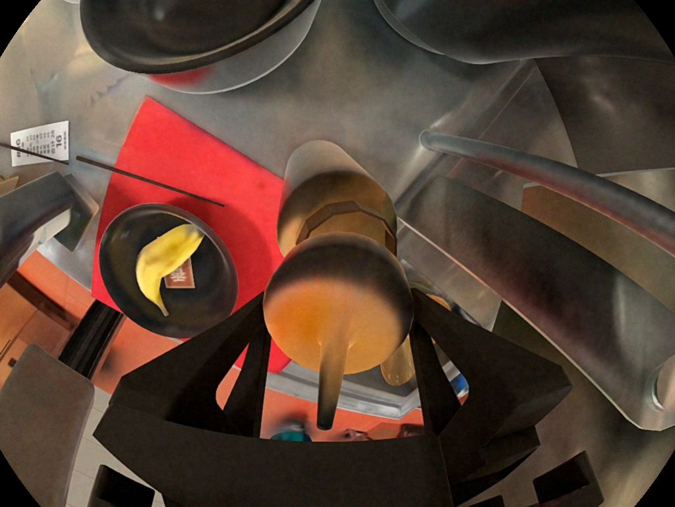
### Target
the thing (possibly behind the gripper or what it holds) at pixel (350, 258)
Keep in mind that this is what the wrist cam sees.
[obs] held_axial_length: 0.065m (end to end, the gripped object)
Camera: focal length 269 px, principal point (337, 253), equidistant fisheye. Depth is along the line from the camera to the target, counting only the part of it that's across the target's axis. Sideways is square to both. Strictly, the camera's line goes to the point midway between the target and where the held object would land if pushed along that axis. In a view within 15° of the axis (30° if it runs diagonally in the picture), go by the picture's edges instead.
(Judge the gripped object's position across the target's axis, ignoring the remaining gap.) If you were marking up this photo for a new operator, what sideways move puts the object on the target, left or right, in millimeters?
Right, 11.9 mm
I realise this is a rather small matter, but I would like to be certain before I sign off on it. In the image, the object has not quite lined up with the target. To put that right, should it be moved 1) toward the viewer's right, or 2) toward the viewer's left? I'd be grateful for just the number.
1
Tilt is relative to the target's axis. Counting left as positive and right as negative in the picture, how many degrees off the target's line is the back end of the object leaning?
8°
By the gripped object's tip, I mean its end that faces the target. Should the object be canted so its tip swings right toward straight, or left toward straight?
Left
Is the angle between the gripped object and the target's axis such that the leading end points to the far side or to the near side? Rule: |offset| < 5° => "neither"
far side
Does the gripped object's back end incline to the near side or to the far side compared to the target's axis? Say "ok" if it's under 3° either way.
near side
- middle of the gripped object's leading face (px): (340, 298)
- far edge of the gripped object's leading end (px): (362, 348)
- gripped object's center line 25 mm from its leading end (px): (340, 331)
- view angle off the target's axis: 33°
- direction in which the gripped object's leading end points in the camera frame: [0.01, -0.33, 0.94]
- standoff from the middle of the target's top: 0.0276 m
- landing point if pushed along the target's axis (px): (329, 267)
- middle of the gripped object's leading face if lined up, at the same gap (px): (365, 288)
